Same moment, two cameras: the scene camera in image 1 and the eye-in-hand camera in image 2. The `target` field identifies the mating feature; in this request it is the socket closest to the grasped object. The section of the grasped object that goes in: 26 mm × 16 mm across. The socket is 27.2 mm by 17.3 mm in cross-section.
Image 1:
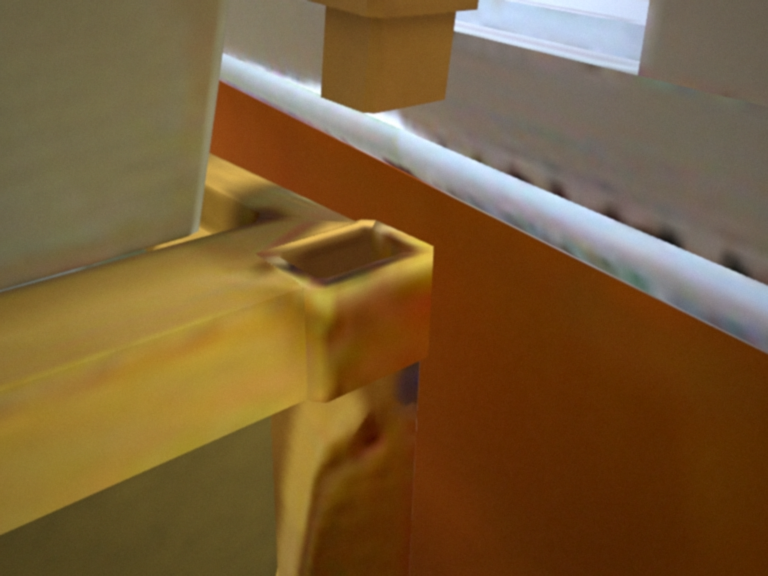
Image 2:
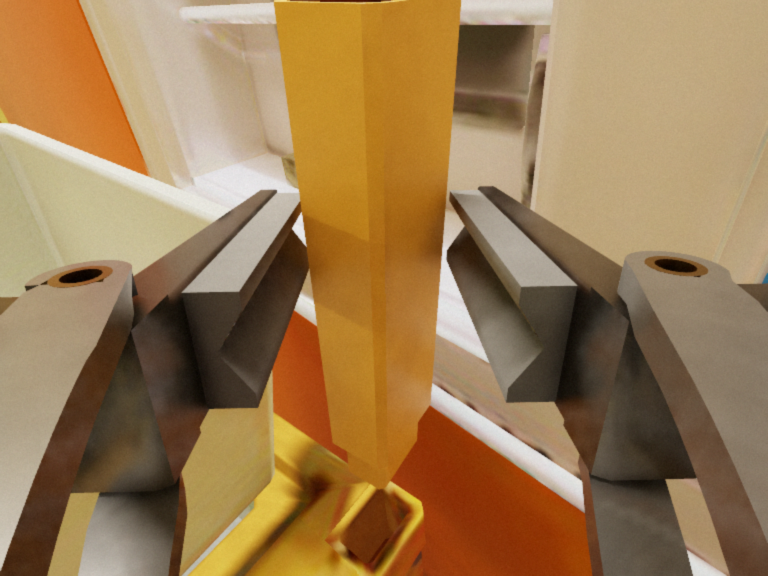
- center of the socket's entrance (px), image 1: (345, 251)
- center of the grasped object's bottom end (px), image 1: (384, 97)
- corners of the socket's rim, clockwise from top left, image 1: (274, 254), (366, 226), (414, 249), (319, 280)
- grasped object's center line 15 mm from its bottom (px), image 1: (390, 26)
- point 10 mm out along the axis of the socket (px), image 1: (345, 211)
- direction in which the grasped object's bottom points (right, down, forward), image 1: [-0.09, 0.88, 0.47]
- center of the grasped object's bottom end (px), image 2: (383, 452)
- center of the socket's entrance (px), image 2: (374, 523)
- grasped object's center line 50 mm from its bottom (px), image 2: (381, 355)
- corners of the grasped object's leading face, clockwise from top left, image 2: (384, 418), (419, 436), (382, 491), (345, 469)
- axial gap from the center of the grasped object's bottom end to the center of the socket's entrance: 33.9 mm
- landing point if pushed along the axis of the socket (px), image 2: (390, 501)
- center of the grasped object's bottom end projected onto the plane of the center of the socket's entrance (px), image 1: (381, 240)
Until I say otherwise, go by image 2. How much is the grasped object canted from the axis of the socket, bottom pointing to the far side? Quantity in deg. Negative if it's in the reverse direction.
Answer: 2
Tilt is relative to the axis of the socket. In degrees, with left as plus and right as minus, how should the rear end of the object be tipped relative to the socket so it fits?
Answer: +4°
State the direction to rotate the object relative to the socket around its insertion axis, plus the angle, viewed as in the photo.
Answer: clockwise, 6°
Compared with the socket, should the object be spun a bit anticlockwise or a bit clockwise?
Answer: clockwise
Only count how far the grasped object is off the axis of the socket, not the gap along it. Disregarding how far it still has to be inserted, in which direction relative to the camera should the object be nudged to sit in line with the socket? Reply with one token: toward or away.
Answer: toward
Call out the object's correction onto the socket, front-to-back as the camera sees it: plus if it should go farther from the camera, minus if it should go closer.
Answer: -7.4 mm
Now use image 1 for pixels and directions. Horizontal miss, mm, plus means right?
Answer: 8.4 mm
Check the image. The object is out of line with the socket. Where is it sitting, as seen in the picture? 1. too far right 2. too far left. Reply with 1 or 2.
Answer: 1
